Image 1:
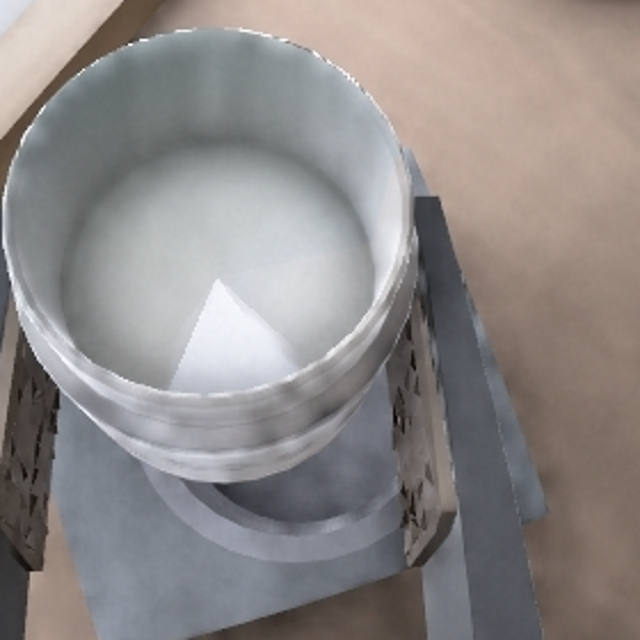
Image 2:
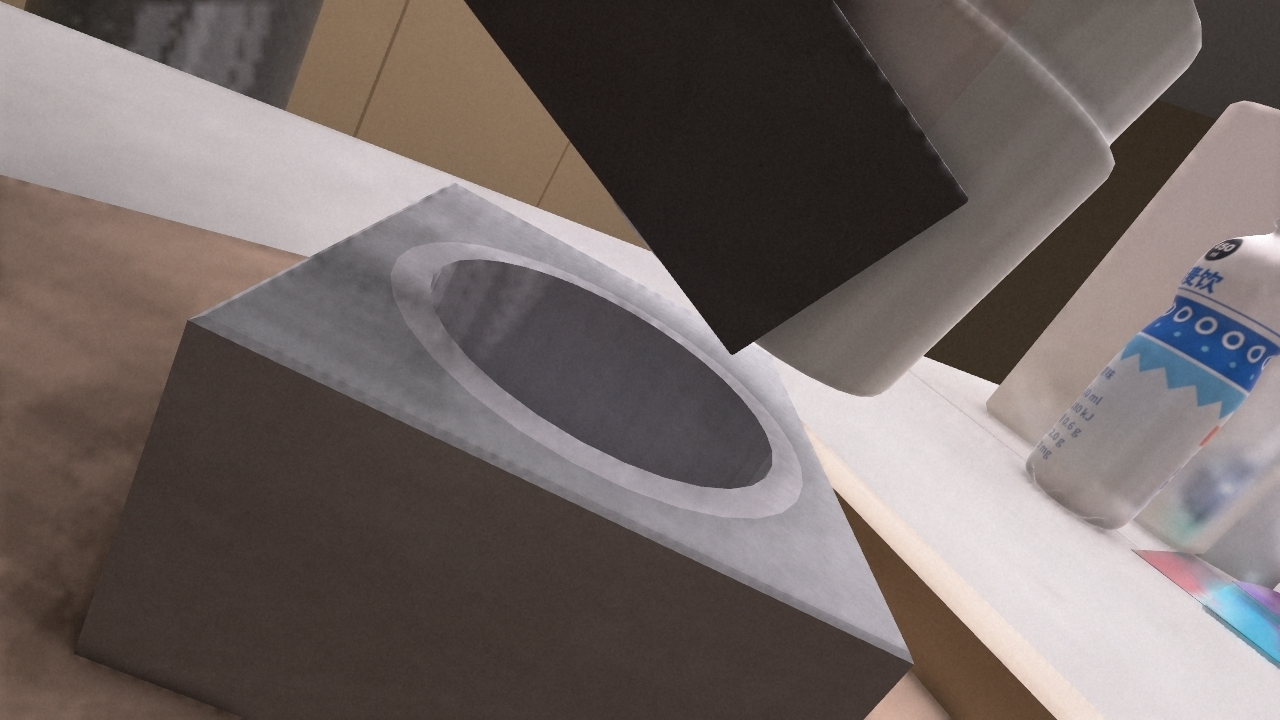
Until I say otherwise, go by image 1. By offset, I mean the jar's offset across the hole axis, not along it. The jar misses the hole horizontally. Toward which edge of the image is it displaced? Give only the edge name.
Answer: left
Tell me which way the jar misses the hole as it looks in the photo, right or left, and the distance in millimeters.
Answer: Left, 10.5 millimeters
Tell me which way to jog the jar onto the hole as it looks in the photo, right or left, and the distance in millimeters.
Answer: Right, 10.5 millimeters
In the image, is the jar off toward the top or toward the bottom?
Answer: Top
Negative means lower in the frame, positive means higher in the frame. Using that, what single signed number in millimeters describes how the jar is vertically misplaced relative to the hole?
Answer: +8.9 mm
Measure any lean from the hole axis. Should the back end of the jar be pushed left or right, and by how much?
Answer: Left, 4.8°
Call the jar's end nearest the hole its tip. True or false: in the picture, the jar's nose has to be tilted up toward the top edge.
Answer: True
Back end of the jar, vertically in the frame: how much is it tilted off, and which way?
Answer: 7.8°, up
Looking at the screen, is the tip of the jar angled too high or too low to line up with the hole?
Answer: Too low
